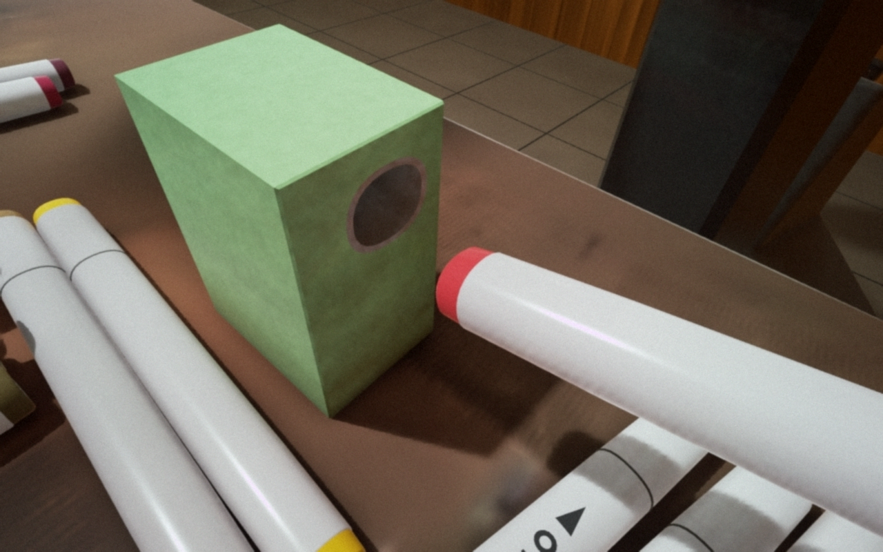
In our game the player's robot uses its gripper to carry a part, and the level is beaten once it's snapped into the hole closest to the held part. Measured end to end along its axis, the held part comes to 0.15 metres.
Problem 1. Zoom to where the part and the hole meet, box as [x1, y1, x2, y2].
[280, 0, 800, 520]
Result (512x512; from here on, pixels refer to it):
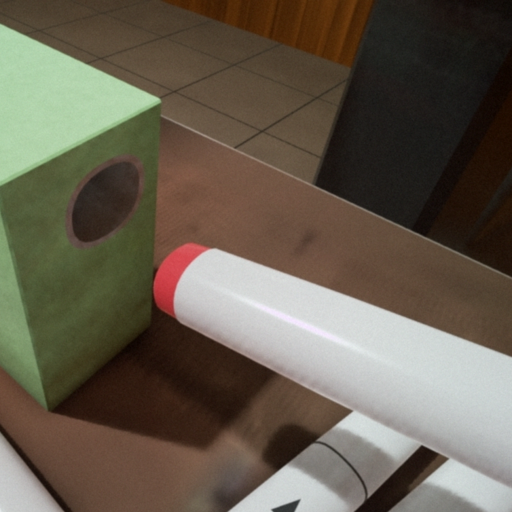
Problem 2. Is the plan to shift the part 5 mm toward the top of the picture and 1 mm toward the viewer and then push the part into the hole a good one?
No. Swing the part's rear end 9° toward the bottom of the picture and 7° away from the viewer, pivoting on its leading end. Then make that move, and slide it straight in.
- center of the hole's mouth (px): [107, 202]
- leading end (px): [175, 275]
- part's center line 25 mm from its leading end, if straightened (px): [288, 349]
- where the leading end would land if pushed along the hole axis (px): [97, 224]
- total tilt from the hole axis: 11°
